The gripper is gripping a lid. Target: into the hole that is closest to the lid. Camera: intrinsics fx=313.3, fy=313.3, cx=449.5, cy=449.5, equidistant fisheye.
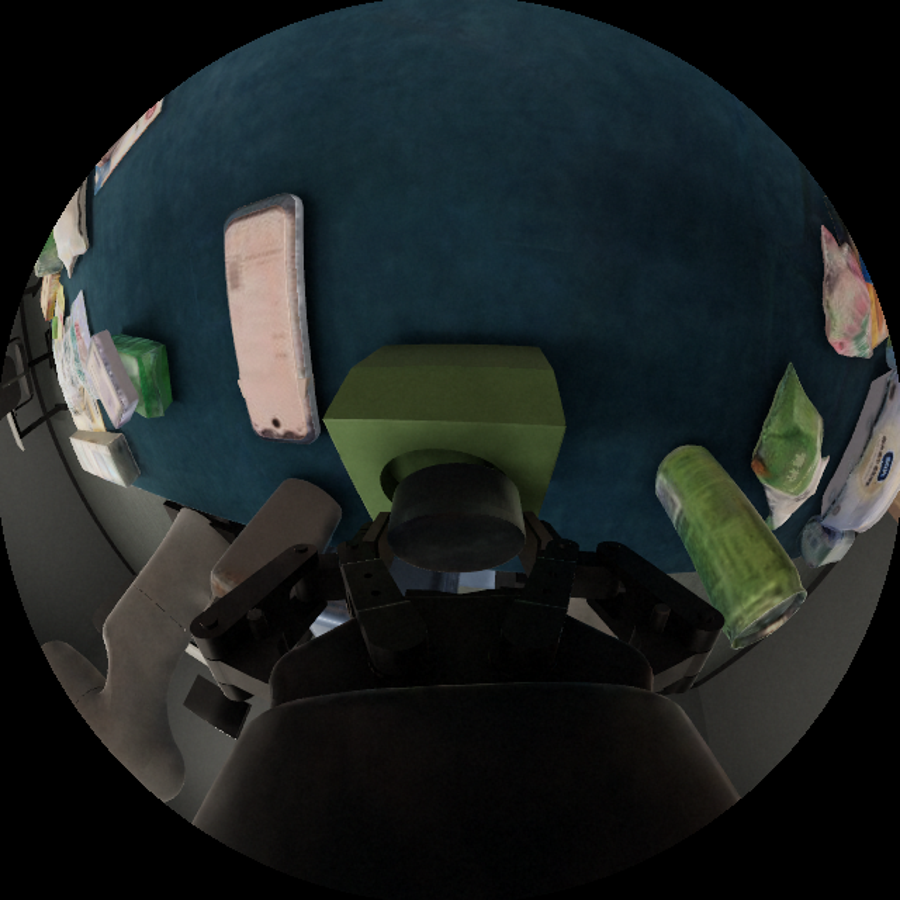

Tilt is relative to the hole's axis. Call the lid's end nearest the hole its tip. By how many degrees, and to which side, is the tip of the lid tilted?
6° to the left
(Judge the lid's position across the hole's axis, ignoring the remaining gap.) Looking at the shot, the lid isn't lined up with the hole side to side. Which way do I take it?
Left
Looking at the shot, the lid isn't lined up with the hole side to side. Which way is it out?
Right
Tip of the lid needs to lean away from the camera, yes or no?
No
